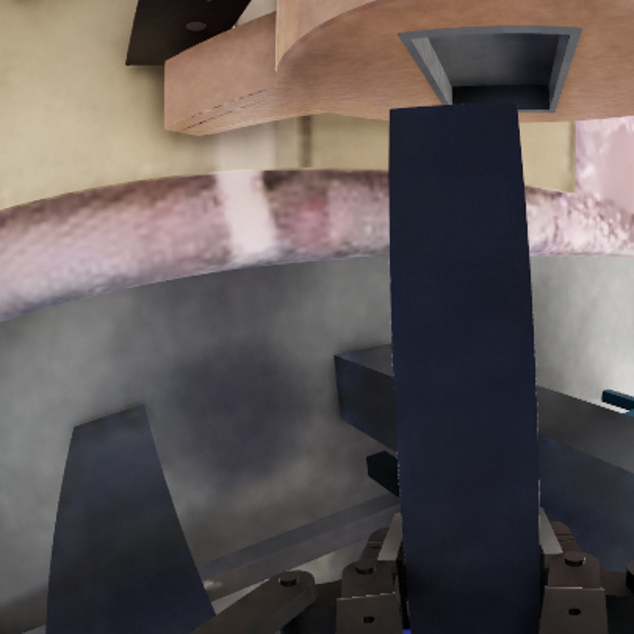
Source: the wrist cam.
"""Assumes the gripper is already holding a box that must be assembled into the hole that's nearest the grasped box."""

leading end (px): x=455, y=165
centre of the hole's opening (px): x=496, y=80
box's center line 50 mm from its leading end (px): x=460, y=303
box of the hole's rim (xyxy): [410, 34, 570, 111]
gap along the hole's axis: 28 mm
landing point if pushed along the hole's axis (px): x=453, y=91
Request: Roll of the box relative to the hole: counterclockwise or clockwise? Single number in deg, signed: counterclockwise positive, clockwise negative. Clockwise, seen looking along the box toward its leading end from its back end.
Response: -7
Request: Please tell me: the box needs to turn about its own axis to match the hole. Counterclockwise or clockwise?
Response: counterclockwise
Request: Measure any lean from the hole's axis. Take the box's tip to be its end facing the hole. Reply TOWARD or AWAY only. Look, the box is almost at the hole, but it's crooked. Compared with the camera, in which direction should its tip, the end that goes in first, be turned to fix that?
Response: TOWARD
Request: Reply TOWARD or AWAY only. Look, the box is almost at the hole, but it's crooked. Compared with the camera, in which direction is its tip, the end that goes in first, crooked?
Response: AWAY
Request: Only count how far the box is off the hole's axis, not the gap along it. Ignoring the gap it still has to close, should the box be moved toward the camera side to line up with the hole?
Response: Yes
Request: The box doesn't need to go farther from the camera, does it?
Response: No, it doesn't.
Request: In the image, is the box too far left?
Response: Yes
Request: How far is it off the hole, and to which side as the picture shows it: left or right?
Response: 14 mm to the left
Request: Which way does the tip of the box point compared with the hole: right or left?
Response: Left
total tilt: 20°
